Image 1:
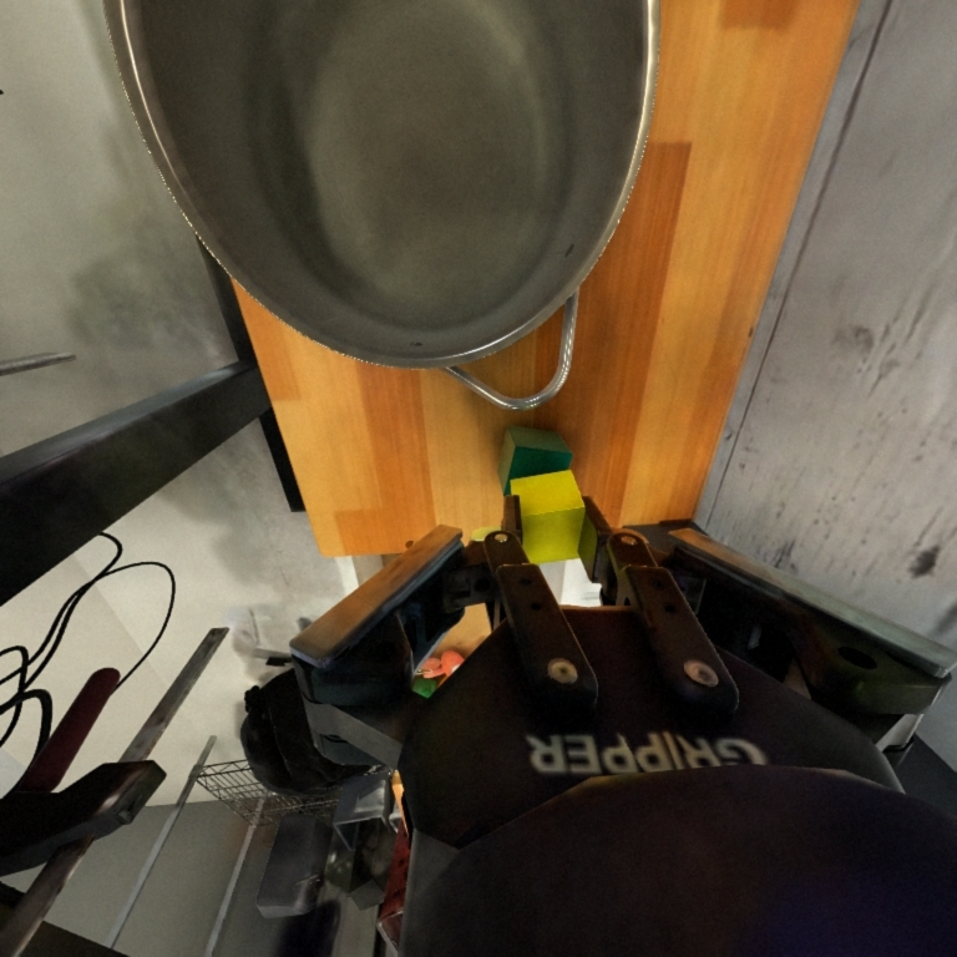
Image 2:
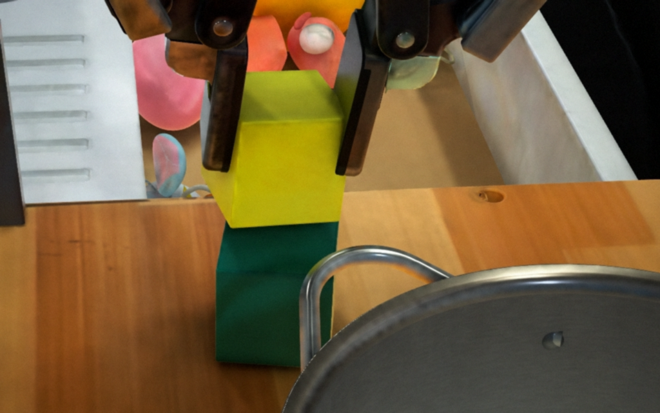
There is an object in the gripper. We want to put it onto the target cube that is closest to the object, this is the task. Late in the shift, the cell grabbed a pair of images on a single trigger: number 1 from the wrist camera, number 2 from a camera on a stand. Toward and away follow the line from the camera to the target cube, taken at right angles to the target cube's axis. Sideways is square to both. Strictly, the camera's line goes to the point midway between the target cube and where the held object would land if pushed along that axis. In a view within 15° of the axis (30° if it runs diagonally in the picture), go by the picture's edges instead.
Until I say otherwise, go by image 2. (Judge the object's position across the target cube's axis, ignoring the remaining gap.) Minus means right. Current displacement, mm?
2.9 mm
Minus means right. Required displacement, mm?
-2.9 mm
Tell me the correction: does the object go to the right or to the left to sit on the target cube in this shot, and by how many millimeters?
To the right, 2.9 millimeters
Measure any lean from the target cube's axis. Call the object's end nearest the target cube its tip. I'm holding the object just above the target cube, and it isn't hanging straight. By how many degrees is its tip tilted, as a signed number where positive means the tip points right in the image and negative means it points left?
-4°
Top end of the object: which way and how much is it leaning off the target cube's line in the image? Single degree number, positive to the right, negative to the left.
4°
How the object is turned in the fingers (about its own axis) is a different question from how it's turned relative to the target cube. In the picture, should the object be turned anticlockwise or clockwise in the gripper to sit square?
clockwise
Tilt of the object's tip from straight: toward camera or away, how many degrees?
Toward, 4°
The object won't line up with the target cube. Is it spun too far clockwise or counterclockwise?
It's spun 22° too far counterclockwise.
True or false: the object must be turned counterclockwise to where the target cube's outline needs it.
False
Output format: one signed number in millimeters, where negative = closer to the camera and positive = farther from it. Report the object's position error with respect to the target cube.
8.1
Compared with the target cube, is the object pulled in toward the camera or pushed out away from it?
Pushed out
